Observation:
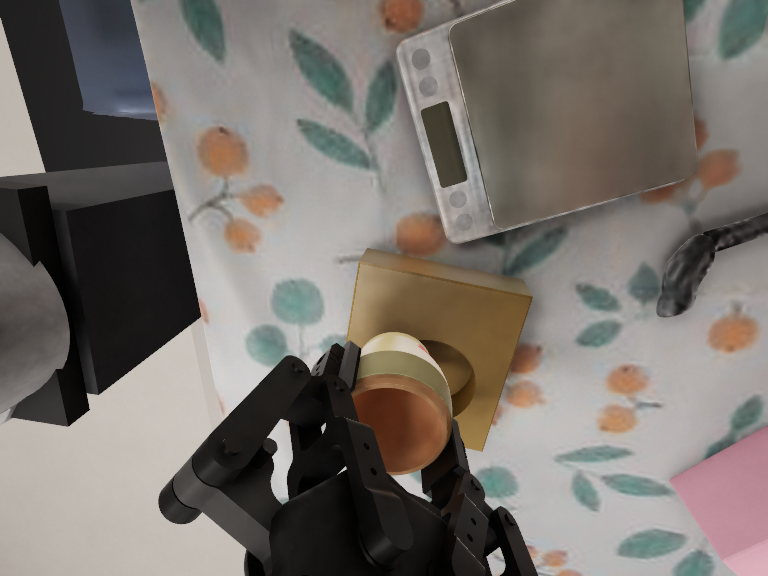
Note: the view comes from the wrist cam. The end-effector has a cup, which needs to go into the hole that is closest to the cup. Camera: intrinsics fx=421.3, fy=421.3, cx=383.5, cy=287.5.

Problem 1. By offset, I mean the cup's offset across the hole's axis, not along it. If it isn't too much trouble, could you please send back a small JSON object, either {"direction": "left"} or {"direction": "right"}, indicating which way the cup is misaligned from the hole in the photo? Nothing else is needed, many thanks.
{"direction": "left"}
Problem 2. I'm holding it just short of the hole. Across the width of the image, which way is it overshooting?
To the left.
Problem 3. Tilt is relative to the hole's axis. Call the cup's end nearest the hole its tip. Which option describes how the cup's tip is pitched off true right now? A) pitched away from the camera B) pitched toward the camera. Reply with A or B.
B
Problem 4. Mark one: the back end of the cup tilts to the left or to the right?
right
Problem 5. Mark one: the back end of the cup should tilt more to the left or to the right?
left
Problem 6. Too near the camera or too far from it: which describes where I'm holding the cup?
Too near the camera.
